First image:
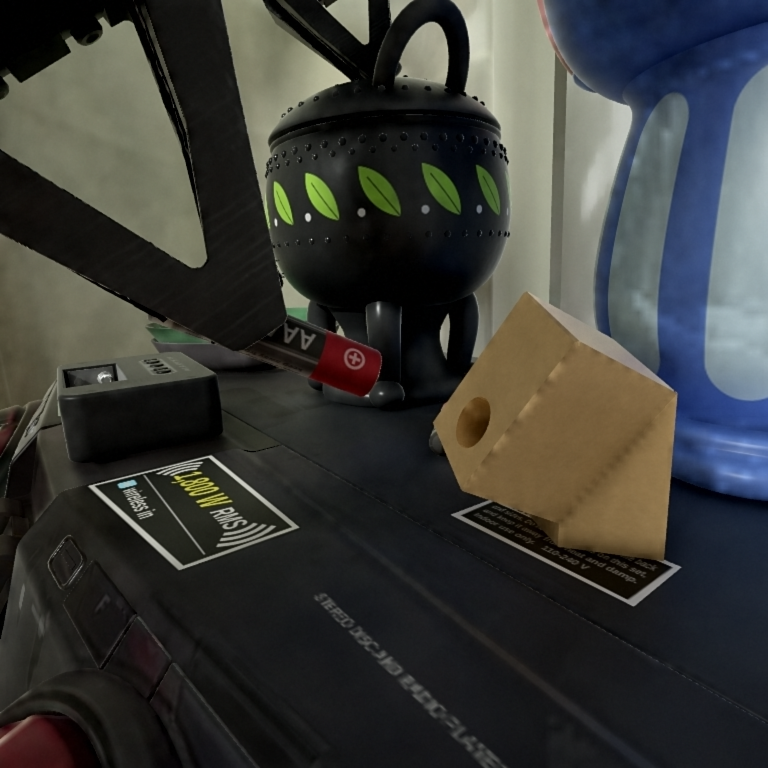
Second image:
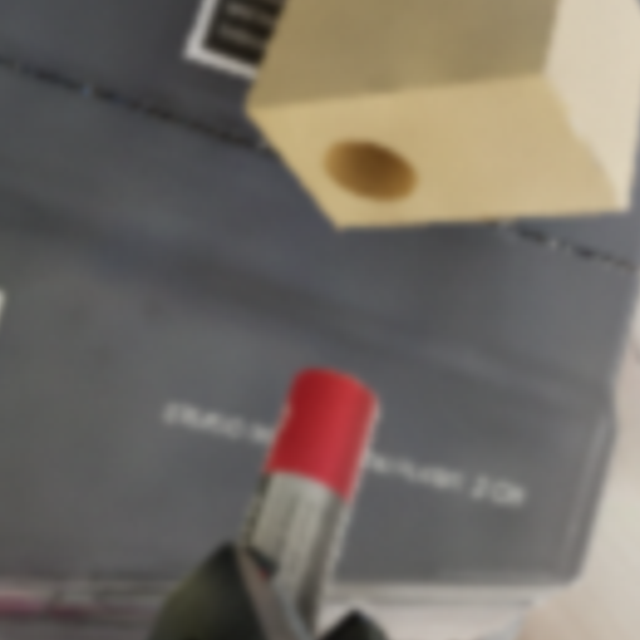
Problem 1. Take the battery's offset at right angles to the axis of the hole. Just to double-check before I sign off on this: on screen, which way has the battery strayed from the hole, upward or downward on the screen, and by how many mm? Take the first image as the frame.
Upward, 1.3 mm

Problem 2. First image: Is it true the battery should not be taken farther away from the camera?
No

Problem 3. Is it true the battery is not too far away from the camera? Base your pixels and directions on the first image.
Yes
